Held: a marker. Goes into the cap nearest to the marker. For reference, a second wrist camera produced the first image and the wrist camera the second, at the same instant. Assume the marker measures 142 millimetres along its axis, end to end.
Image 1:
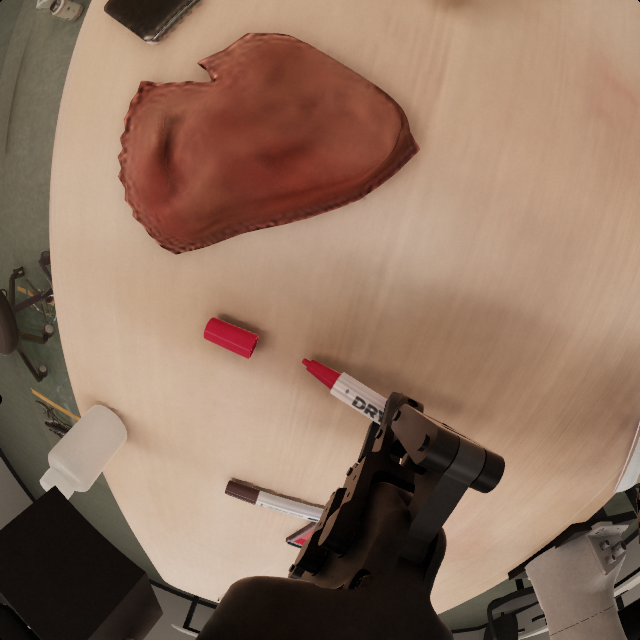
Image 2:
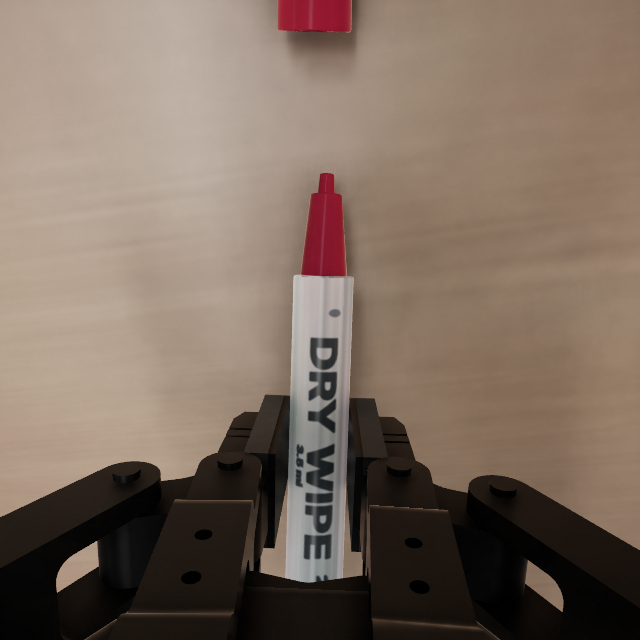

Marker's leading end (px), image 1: (303, 360)
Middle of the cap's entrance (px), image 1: (253, 347)
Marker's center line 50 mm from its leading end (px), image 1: (370, 403)
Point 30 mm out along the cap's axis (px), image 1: (297, 365)
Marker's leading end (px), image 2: (326, 174)
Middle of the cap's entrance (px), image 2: (314, 31)
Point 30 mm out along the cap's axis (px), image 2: (312, 167)
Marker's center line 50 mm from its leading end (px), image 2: (320, 369)
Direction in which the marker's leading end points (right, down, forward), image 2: [0.03, -1.00, -0.09]
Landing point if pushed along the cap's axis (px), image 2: (330, 31)
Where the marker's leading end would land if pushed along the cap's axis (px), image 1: (256, 341)

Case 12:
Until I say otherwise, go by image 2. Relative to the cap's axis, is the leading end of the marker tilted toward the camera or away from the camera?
Away

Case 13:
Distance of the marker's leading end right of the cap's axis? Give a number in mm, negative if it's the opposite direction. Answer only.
+3.7

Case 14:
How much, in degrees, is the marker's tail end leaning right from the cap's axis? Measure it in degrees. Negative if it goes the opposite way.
-1

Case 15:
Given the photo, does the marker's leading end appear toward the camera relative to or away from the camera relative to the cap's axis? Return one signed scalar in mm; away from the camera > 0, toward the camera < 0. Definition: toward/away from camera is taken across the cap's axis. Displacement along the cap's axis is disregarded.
+2.0

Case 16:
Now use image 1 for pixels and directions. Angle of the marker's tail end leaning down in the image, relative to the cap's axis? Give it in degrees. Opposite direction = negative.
+12

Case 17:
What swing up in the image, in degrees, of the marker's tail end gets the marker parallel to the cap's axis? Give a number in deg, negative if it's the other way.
+12
